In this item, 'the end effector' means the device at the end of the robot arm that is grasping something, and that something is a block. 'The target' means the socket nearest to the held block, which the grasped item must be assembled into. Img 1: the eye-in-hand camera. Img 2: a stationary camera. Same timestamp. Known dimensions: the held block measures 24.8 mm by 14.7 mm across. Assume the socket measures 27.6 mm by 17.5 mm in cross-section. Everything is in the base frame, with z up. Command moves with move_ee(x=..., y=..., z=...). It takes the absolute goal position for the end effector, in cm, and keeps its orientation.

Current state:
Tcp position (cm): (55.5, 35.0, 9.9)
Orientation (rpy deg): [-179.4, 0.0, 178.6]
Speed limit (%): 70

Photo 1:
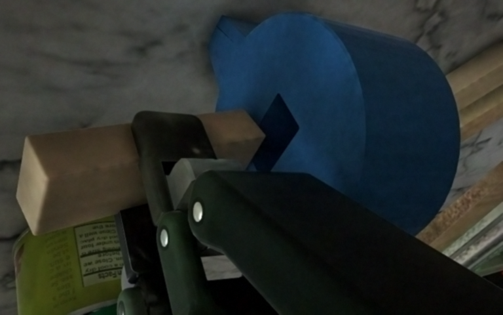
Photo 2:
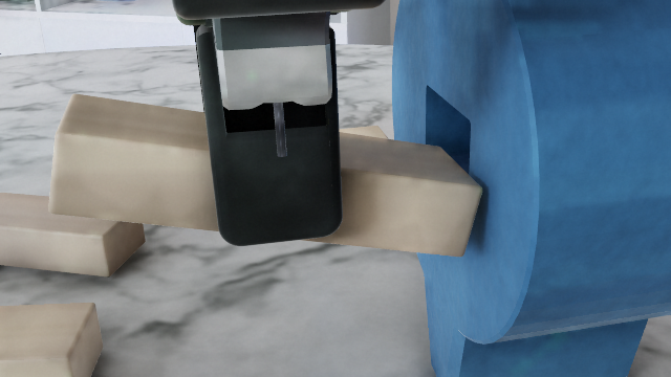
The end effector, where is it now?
(55.5, 35.0, 9.9)
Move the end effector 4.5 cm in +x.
move_ee(x=60.0, y=35.0, z=9.9)
